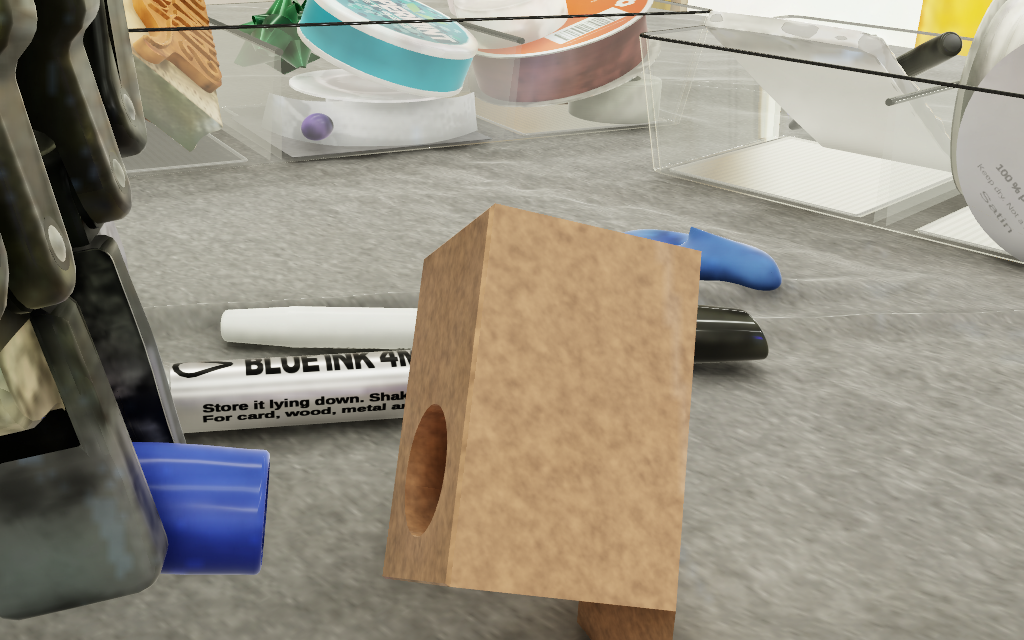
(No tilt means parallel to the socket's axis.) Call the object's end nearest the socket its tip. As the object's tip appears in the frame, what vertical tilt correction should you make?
Tip tilted down
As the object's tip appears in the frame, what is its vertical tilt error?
Tip tilted up
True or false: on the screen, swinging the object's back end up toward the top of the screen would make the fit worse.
False
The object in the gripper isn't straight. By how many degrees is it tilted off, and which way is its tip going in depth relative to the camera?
10°, tip toward the camera
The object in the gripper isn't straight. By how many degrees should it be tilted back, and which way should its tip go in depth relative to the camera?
10°, tip away from the camera
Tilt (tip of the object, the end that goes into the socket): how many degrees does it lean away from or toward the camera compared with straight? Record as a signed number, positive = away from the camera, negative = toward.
-10°
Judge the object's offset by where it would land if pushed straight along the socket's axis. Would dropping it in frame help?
No
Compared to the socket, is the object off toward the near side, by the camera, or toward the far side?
Toward the far side, 1 mm.
